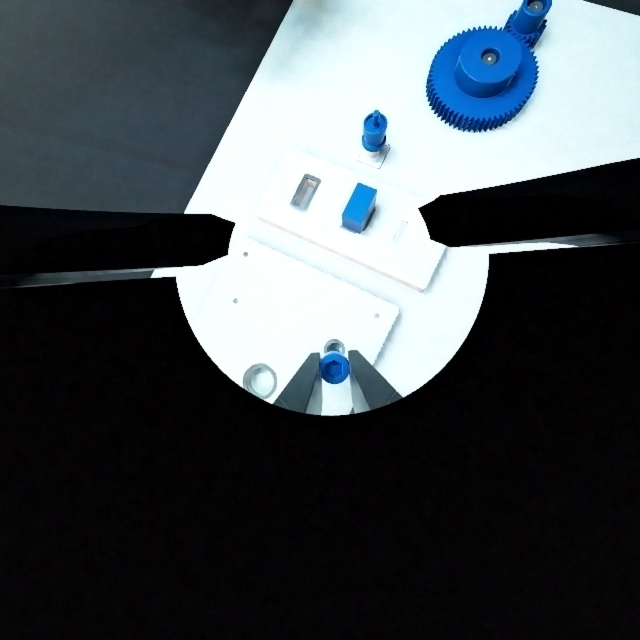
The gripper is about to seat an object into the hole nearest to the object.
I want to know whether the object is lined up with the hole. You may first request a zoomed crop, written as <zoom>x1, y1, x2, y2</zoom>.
<zoom>280, 310, 380, 410</zoom>
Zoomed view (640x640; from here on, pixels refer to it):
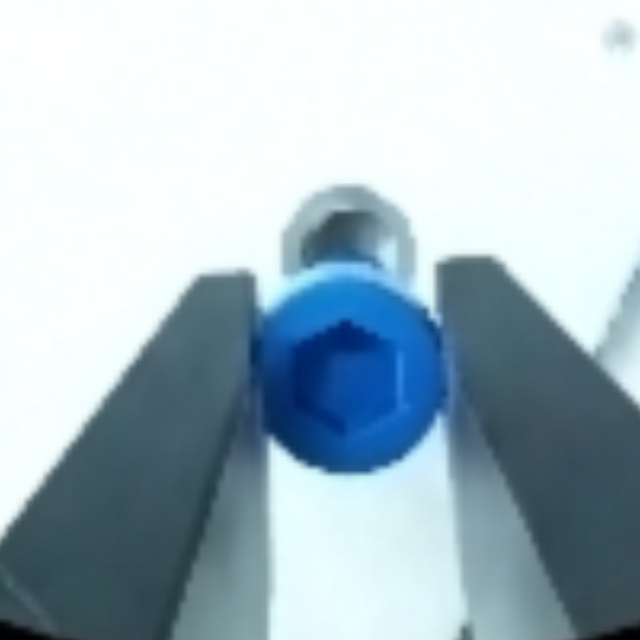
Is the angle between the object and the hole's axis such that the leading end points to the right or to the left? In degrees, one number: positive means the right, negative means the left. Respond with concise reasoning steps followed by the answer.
Leading end at [348, 302]
20 mm back along its center line: [347, 347]
If it were straight, that would be at [329, 314]
The difference has a component of 17.6 px to the right
At about 14.57 px/mm, that's 17.6 / 14.57 = 1.2 mm
Its back end leans asin(1.2 / 20) = 3° that way, so its leading end points to the left
Answer: -3
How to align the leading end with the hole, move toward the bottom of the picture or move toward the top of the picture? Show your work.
Leading end at [348, 302], hole at [348, 254]
Gap along the axis ≈ 24.2 mm
Pushed straight in, it lands at [366, 292]
Its miss has a component of 38.2 px toward the bottom of the picture
Scale that way ≈ 10.9 px/mm
Offset = 38.2 / 10.9 = 3.5 mm
Answer: up
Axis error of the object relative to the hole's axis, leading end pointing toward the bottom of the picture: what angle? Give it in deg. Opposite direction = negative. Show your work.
Leading end at [348, 302]
20 mm back along its center line: [347, 347]
If it were straight, that would be at [329, 314]
The difference has a component of 33.4 px toward the bottom of the picture
At about 14.72 px/mm, that's 33.4 / 14.72 = 2.3 mm
Its back end leans asin(2.3 / 20) = 7° that way, so its leading end points toward the top of the picture
Answer: -7
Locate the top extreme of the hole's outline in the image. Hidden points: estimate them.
[348, 206]
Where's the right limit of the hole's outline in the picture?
[397, 254]
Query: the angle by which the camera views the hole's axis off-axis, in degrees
4
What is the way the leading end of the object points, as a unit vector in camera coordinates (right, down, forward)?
[0.05, -0.02, 1.00]
